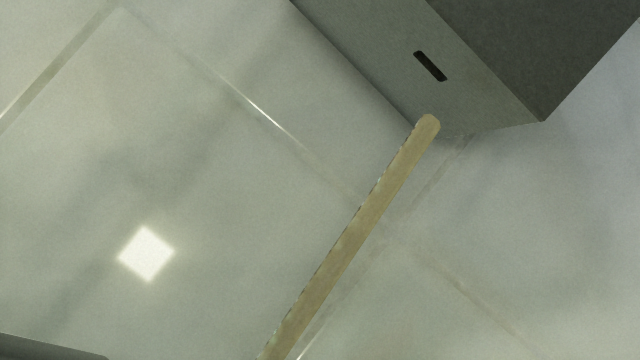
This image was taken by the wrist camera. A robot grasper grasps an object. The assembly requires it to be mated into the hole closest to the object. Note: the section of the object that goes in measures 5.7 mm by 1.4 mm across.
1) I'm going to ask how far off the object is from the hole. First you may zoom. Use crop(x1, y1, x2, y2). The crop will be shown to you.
crop(320, 0, 540, 220)
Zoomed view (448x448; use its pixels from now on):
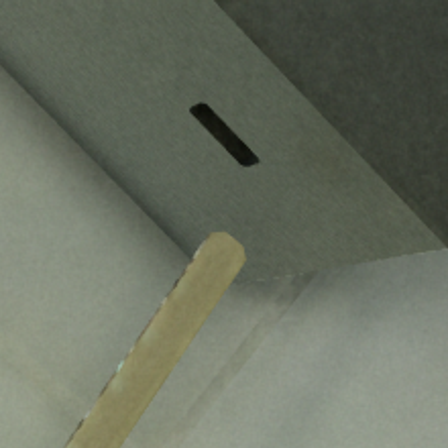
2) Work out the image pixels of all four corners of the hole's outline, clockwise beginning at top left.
[187, 109], [202, 99], [261, 161], [244, 168]
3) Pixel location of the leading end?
[232, 239]
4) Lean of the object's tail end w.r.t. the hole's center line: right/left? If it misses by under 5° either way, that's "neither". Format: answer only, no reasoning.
right
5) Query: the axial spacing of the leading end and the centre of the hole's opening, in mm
9
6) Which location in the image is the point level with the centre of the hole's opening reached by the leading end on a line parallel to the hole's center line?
[282, 185]
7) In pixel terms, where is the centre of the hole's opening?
[224, 135]
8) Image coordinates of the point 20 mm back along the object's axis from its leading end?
[139, 375]
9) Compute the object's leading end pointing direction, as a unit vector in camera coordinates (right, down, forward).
[0.57, -0.81, 0.14]
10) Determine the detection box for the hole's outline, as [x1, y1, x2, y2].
[187, 99, 261, 168]
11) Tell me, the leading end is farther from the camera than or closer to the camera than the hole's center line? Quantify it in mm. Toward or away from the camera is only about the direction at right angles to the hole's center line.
1 mm closer
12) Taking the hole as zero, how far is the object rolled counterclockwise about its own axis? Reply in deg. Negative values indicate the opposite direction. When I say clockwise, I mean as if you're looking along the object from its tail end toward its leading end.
-5.4
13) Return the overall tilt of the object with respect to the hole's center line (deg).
8.5
